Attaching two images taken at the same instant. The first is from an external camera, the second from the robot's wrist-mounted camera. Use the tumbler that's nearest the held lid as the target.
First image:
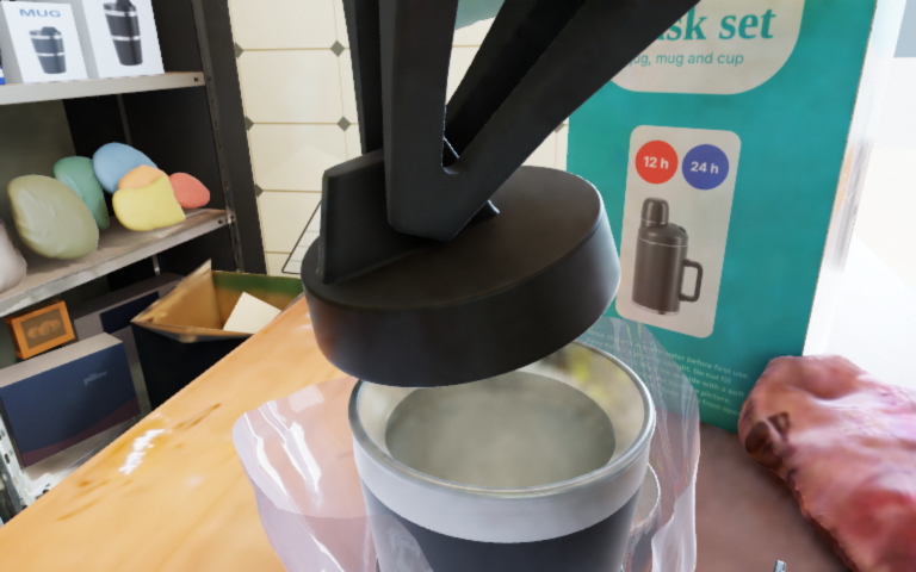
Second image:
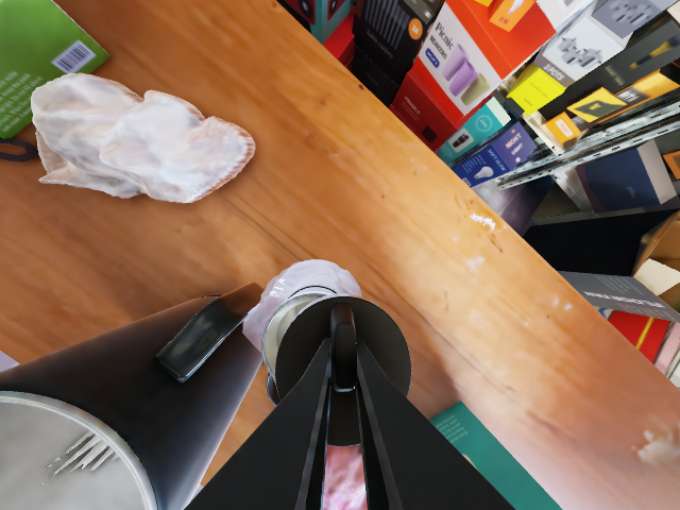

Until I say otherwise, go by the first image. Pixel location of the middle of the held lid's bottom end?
(463, 287)
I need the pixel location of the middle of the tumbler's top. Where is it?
(498, 390)
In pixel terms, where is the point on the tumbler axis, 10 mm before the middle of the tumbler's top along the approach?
(499, 352)
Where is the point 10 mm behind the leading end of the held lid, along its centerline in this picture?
(454, 251)
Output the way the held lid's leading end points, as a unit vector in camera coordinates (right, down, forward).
[0.22, 0.84, 0.49]
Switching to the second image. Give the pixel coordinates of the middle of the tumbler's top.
(313, 344)
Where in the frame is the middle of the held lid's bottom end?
(342, 357)
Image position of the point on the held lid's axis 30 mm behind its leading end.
(346, 374)
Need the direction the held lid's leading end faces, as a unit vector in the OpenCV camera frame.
[-0.06, 0.23, 0.97]
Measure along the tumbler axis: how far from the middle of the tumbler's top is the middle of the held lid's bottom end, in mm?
19.7 mm
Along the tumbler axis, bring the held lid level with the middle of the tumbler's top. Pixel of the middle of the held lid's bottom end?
(339, 342)
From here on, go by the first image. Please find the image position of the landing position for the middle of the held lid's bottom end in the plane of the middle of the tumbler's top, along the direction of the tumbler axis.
(464, 358)
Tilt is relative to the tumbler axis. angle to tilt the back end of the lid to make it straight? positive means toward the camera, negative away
-9°
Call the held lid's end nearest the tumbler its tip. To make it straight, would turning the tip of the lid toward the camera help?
Yes
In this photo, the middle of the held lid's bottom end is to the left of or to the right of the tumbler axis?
left
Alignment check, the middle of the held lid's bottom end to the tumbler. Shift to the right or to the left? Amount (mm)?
right, 8.3 mm
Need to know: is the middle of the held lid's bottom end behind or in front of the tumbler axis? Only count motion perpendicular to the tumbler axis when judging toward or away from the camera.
behind
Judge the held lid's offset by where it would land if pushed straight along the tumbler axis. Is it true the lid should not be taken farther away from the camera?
Yes
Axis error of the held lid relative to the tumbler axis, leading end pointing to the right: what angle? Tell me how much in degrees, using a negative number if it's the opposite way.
12
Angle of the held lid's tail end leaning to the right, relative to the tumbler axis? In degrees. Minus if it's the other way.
-12
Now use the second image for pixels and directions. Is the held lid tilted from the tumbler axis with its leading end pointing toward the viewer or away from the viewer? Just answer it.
away
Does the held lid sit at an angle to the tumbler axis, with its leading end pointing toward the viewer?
no
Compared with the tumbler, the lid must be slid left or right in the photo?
Left
